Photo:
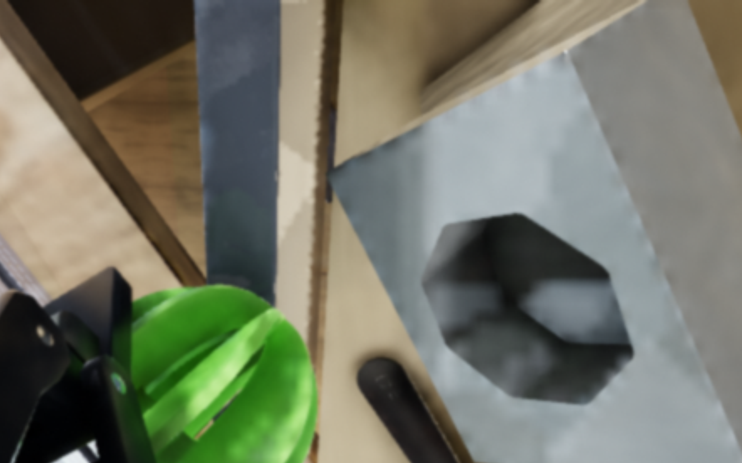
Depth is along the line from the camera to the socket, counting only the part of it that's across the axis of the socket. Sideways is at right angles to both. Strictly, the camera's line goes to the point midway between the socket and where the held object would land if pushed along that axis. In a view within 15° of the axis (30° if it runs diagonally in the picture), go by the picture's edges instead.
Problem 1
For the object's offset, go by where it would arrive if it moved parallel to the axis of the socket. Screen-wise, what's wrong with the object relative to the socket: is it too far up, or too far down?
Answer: It's too far up on the screen.
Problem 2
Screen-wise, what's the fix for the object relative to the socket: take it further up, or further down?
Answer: Take it further down on the screen.
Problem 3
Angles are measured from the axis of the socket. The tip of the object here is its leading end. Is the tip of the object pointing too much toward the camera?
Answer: Yes
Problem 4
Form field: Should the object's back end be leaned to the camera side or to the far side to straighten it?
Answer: The back end should be leaned 13° to the camera side.
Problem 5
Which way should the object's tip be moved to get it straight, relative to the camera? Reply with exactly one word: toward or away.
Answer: away
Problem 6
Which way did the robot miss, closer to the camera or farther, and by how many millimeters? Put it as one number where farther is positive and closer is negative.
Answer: +4.2 mm
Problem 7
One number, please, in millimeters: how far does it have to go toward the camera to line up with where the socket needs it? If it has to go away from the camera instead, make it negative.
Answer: +4.2 mm
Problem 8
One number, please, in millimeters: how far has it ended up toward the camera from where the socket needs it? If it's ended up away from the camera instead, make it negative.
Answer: -4.2 mm
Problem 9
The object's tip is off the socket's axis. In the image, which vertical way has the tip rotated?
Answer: Up
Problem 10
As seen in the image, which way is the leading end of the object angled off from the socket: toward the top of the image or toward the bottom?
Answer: top
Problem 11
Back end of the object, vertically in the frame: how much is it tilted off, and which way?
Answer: 7°, down
